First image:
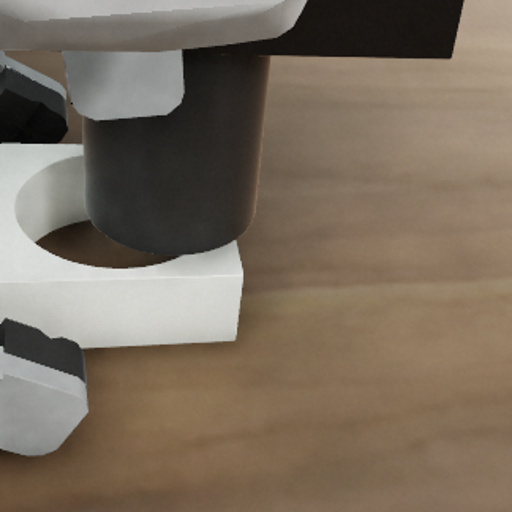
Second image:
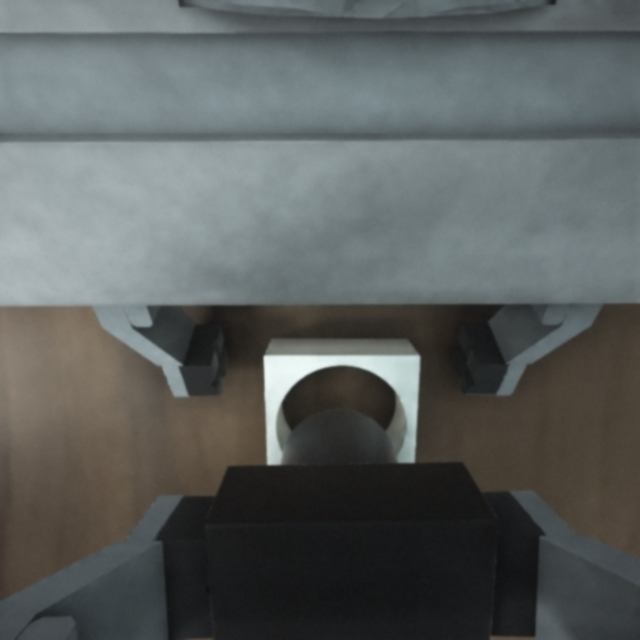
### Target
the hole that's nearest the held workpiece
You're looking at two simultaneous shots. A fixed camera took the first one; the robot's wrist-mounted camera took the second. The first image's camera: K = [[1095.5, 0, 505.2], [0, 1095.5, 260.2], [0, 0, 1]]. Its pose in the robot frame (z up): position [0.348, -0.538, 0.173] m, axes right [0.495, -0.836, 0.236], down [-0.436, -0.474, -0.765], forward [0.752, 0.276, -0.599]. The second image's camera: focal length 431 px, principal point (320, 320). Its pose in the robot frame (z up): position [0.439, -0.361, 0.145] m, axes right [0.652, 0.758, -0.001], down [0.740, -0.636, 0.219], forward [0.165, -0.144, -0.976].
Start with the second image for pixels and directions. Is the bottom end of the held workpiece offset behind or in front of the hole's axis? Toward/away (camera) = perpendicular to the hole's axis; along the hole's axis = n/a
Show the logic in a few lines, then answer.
The second image: leading end at (338, 461), hole at (341, 427)
The first image: leading end at (171, 204), hole at (117, 206)
Let g be the gap along the axis, d the offset away from the second image's camera, and s the offset to the right in the second image
s ≈ -1.9 mm
In the second image it looks 10.4 mm out along the axis: 0.45 g + 0.89 d + 0.01 s = 10.4
In the first image it looks 1.1 mm out along the axis: 0.79 g + 0.1 d + 0.6 s = 1.1
Solving: g = 1.4 mm, d = 11.0 mm
Final answer: Behind

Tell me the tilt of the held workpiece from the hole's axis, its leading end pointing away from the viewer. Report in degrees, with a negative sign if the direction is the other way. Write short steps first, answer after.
If it were straight, the held workpiece would be seen about 31° from end-on
It's seen about 30° from end-on
Its tail end leans 31 - 30 = 1° toward the viewer, so its leading end points away from the viewer
Final answer: 1

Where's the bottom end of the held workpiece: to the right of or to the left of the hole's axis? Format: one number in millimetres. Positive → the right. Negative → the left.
-1.9
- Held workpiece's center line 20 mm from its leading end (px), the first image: (174, 128)
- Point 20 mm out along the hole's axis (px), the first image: (120, 129)
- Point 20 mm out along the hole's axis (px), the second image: (344, 461)
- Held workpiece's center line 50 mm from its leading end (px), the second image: (346, 589)
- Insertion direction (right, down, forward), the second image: [0.00, -0.22, 0.98]
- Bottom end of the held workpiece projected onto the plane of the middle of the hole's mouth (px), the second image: (338, 459)
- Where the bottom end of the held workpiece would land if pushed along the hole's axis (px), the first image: (171, 209)
